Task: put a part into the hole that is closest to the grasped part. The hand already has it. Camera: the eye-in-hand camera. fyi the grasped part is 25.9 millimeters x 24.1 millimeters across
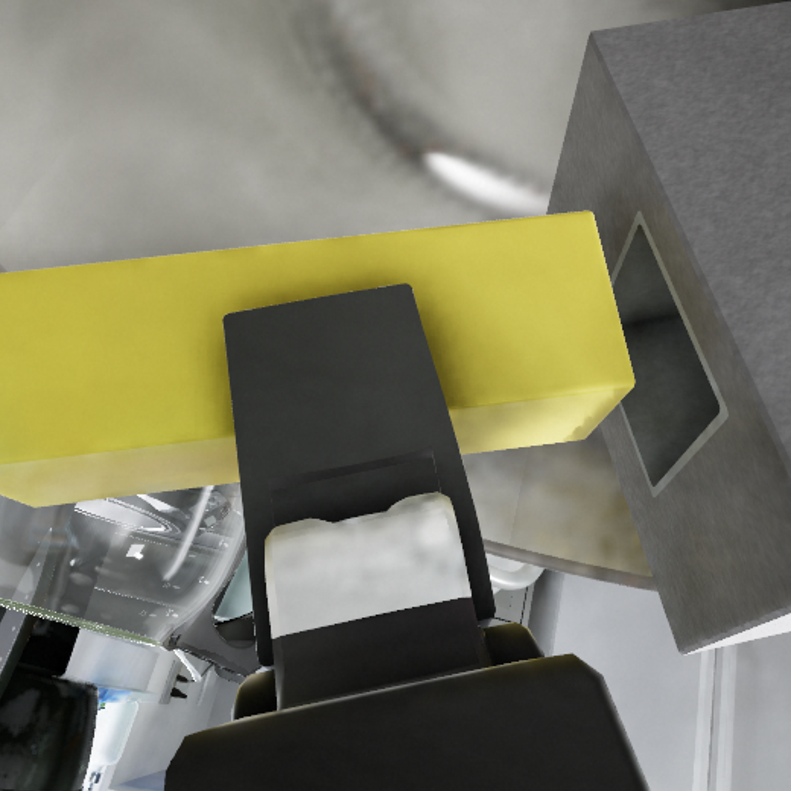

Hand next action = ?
Swing the part's tail end 4° down in the image, pivoting on its leading end. Turn it 7° counterclockwise, as seen from its tail end. Move the part 0.0057 m down in the image and 0.0058 m away from the camera. Then slide it straight in.
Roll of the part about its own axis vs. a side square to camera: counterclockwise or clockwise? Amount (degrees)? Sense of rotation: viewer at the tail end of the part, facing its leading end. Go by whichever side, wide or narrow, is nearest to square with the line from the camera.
counterclockwise, 20°
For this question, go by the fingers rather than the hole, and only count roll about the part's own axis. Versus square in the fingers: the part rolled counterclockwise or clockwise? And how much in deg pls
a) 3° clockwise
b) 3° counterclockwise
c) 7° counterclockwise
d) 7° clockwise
d
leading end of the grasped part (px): [590, 332]
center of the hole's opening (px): [646, 362]
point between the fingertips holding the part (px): [336, 371]
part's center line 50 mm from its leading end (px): [225, 374]
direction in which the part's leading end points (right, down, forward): [0.99, -0.11, 0.06]
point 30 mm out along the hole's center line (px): [446, 401]
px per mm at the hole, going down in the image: 6.9
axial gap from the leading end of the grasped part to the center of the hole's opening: 0.0093 m
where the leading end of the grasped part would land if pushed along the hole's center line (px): [654, 320]
